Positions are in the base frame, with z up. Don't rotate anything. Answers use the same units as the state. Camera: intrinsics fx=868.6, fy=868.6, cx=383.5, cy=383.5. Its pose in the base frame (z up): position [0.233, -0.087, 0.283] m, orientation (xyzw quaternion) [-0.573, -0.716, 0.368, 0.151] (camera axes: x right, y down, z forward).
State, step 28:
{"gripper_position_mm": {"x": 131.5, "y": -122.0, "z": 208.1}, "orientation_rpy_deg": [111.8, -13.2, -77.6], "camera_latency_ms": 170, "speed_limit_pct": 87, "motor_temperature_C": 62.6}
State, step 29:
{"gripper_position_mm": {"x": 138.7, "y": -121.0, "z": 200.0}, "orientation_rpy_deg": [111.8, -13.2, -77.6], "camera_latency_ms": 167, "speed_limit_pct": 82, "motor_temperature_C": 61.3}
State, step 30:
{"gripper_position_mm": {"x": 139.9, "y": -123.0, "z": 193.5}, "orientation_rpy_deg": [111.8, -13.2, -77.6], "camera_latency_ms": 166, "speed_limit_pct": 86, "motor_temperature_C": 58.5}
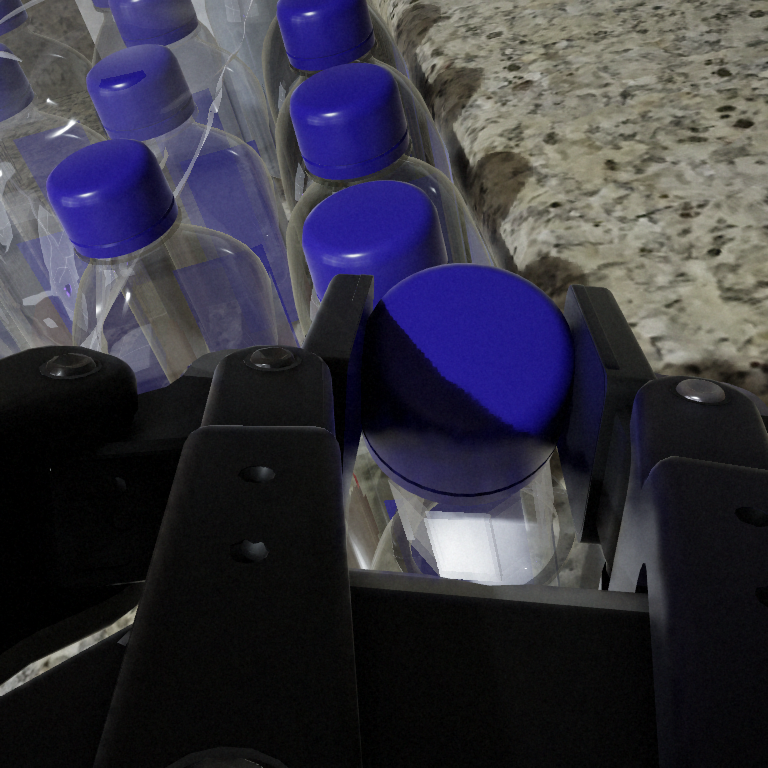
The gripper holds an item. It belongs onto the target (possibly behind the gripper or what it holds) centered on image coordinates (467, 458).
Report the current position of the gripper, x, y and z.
{"x": 139.9, "y": -123.0, "z": 193.5}
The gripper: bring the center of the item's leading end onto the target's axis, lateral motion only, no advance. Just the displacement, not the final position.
{"x": 2.7, "y": 0.9, "z": 0.0}
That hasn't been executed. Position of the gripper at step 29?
{"x": 138.7, "y": -121.0, "z": 200.0}
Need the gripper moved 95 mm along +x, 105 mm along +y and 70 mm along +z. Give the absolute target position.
{"x": 234.9, "y": -18.0, "z": 263.5}
